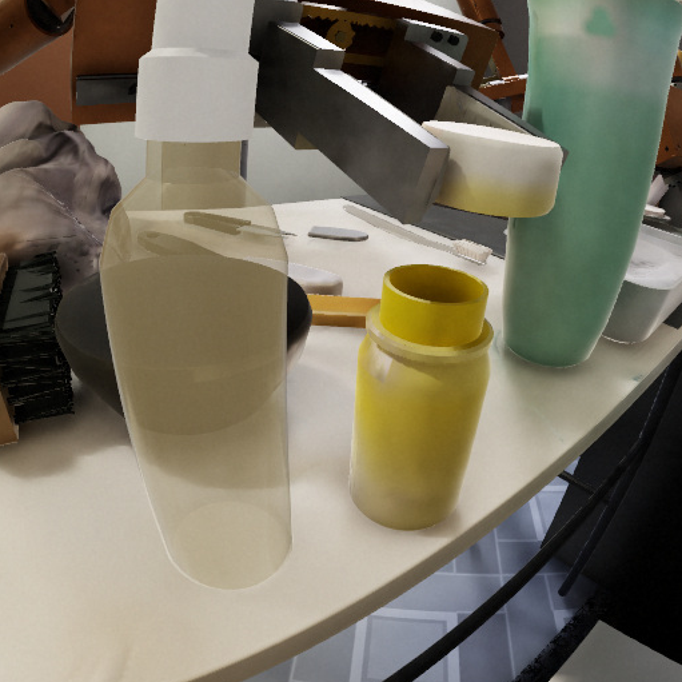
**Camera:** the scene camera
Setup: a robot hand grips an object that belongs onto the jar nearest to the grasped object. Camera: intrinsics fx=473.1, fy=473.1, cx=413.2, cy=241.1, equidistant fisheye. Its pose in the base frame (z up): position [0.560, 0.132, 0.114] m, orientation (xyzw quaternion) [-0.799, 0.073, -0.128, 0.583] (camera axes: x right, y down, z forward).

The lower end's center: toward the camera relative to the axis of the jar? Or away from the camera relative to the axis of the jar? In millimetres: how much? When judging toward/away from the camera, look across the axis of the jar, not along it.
Toward, 6.0 mm
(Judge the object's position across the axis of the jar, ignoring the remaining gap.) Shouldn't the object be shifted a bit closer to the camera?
No
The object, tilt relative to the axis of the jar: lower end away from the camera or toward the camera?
Away
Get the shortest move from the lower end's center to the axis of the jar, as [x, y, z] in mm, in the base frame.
[-4.2, 8.4, 0.0]
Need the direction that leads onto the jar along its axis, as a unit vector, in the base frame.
[0.00, 0.00, -1.00]
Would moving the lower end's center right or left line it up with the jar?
Left
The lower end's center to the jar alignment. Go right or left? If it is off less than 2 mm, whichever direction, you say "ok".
Left
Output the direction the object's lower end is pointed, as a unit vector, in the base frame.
[0.00, 0.04, -1.00]
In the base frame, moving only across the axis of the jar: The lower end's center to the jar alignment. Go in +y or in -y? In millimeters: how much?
+y, 8.4 mm
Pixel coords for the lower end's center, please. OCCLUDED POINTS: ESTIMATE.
(481, 196)
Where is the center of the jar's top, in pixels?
(436, 282)
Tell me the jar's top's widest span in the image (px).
106 px
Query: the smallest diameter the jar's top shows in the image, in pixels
39 px
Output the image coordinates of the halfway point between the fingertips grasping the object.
(495, 179)
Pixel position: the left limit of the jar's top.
(383, 274)
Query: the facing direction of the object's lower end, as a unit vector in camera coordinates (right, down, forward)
[-0.13, 0.94, 0.33]
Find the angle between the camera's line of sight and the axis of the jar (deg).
69°
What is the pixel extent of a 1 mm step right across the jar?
4.1
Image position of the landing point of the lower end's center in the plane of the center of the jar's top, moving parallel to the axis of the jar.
(465, 296)
